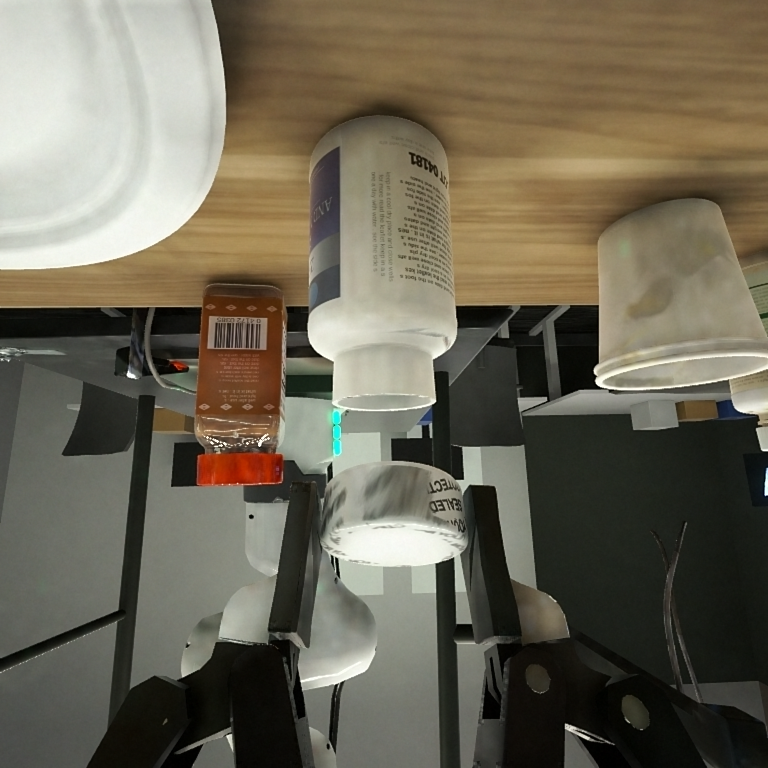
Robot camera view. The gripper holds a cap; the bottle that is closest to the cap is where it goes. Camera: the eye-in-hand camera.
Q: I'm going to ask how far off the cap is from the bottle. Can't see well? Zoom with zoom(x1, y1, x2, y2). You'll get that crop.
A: zoom(310, 360, 520, 570)
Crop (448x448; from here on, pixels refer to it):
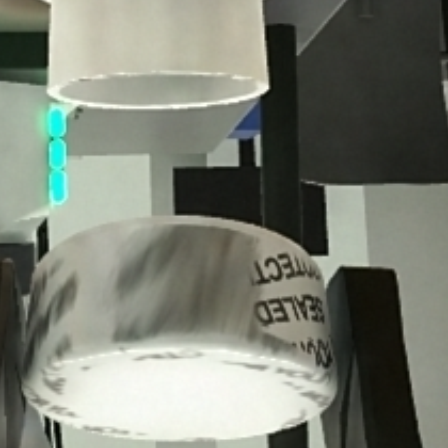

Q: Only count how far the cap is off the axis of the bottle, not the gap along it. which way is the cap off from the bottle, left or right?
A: right

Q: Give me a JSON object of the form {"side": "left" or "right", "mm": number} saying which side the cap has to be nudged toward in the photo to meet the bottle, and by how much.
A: {"side": "left", "mm": 1.9}

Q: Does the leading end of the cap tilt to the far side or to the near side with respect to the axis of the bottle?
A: Far side

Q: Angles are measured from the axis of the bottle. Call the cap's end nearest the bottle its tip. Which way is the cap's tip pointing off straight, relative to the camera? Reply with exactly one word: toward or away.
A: away

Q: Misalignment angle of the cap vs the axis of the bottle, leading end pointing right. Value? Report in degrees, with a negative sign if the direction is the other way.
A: 1

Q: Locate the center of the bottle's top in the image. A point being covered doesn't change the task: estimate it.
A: (158, 92)

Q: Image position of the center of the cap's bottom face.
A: (176, 277)

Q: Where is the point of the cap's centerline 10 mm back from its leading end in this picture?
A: (177, 350)

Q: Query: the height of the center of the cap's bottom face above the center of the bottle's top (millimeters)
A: 25.5

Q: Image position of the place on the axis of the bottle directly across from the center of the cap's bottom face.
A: (162, 277)

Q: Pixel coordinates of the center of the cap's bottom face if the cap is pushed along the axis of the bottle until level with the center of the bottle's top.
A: (172, 91)

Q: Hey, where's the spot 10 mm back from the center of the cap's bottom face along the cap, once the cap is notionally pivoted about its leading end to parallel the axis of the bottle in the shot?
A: (178, 354)
